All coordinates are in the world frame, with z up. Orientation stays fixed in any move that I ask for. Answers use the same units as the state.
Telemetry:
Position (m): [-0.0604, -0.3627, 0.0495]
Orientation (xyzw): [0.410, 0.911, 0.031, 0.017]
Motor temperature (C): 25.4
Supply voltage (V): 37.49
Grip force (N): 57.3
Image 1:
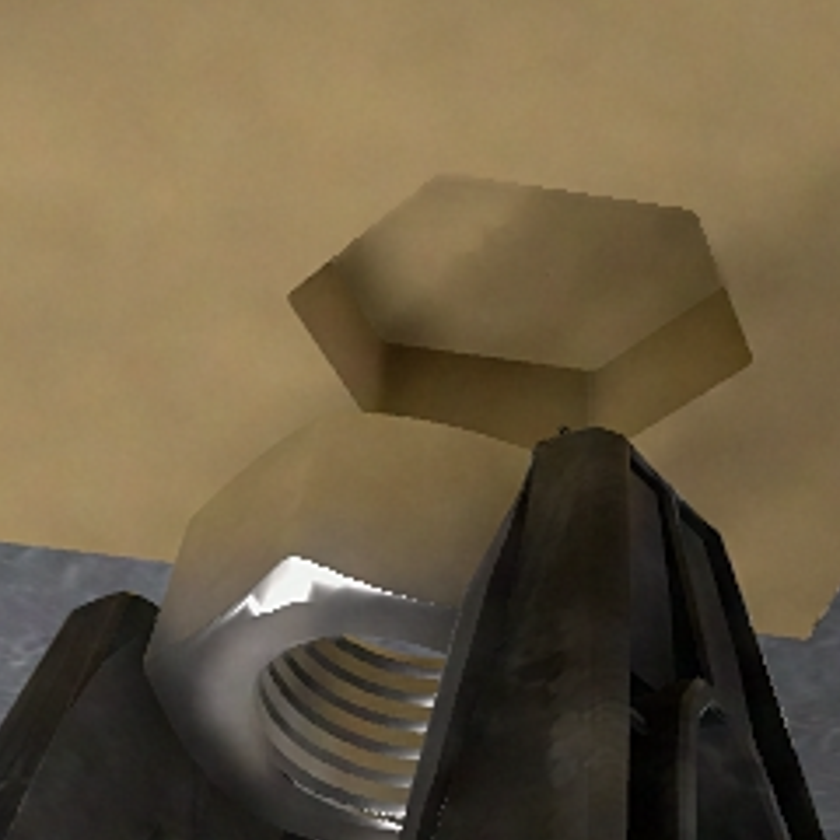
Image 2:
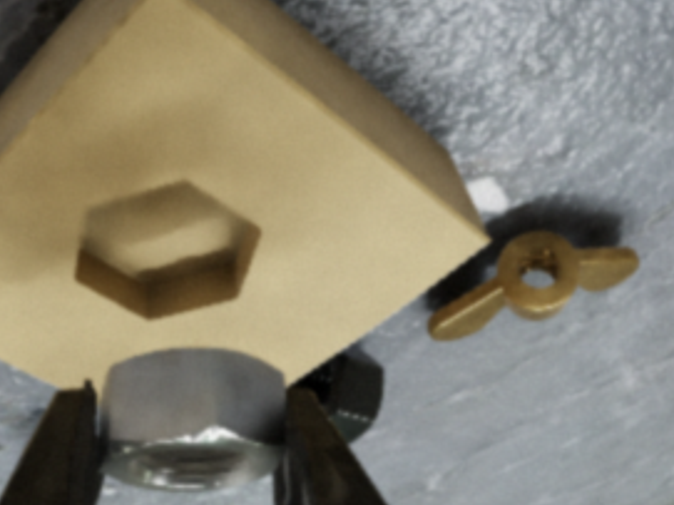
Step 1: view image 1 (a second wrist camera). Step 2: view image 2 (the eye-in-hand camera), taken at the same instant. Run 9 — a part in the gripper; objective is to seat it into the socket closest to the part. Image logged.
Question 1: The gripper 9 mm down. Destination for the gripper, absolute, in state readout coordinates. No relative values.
[-0.0604, -0.3627, 0.0405]

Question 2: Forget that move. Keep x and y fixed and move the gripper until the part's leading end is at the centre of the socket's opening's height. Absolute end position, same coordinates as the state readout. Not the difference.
[-0.0604, -0.3627, 0.0299]
